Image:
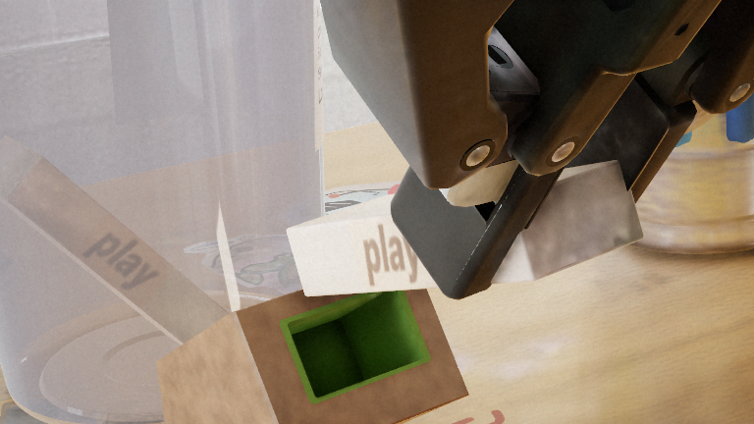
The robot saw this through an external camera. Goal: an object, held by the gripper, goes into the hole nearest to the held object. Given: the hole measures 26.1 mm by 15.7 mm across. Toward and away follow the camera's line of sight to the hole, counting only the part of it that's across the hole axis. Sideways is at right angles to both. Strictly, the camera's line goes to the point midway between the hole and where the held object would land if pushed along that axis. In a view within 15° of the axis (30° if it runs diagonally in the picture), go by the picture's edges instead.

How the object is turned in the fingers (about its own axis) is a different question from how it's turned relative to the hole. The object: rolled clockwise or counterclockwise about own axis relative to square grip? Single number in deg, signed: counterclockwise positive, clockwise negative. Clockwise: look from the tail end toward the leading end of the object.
+1
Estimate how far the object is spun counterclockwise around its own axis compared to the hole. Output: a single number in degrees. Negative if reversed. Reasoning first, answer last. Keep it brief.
Across its leading end, its midline runs from (336, 211) to (355, 279)
Matched to the hole, that would run from (336, 211) to (354, 279)
So it's rolled about 1° counterclockwise
Answer: +1
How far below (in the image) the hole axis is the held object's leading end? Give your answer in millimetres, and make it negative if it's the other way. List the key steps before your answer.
Leading end at (345, 245), hole at (356, 341)
Gap along the axis ≈ 4.6 mm
Pushed straight in, it lands at (335, 251)
Its miss has a component of 87.4 px up in the image
Scale that way ≈ 5.03 px/mm
Offset = 87.4 / 5.03 = 17.4 mm
Answer: -17.4
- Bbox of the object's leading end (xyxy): [284, 194, 404, 297]
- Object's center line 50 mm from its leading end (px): (489, 228)
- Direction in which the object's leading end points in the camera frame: [-0.52, 0.07, 0.85]
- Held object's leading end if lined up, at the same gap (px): (366, 335)
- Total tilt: 13°
